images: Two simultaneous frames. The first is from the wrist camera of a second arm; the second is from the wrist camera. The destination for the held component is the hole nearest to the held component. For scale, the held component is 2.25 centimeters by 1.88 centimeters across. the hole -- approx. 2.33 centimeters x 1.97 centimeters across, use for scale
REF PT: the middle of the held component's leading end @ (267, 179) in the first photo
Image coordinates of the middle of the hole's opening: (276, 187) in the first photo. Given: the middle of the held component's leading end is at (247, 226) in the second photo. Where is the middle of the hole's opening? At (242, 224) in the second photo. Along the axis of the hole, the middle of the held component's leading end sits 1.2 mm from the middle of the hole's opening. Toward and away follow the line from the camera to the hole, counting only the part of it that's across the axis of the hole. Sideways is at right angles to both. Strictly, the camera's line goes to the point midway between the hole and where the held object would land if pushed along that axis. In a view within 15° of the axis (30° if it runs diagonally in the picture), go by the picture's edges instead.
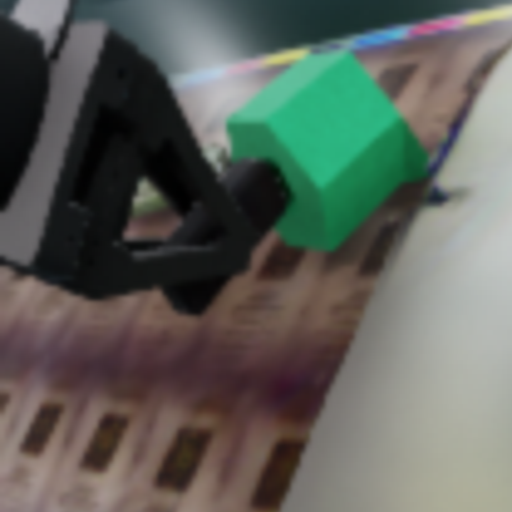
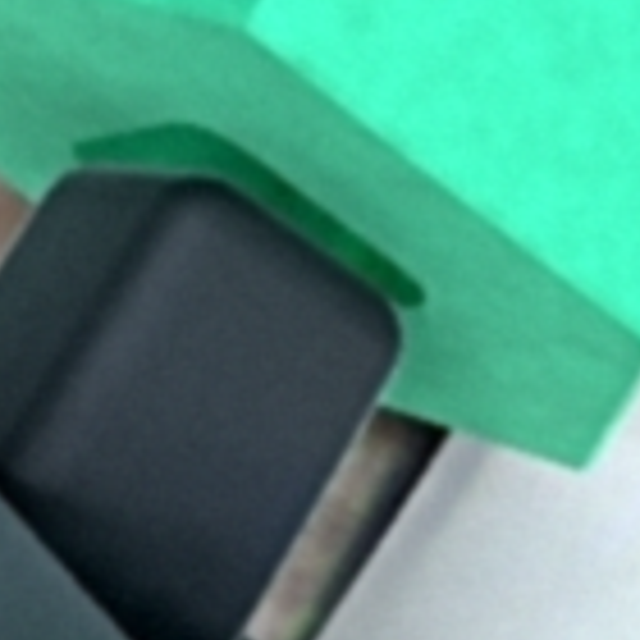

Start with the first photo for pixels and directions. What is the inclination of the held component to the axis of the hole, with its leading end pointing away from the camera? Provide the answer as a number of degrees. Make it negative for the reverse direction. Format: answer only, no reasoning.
0
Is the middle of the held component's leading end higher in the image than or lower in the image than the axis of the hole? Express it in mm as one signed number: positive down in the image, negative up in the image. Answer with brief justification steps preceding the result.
Leading end at (267, 179), hole at (276, 187)
Gap along the axis ≈ 1.2 mm
Pushed straight in, it lands at (269, 177)
Its miss has a component of 11.9 px up in the image
Scale that way ≈ 2.82 px/mm
Offset = 11.9 / 2.82 = 4.2 mm
Final answer: -4.2
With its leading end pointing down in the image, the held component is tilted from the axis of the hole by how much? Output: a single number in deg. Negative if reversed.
-5
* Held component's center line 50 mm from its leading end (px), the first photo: (182, 278)
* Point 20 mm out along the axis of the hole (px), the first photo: (239, 221)
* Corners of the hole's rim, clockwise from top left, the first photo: (249, 158), (275, 158), (304, 216), (277, 213)
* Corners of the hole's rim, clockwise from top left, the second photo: (53, 147), (202, 115), (451, 305), (275, 313)
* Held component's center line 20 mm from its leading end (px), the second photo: (77, 504)
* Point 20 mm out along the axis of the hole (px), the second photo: (78, 490)
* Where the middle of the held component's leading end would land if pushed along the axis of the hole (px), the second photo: (257, 210)
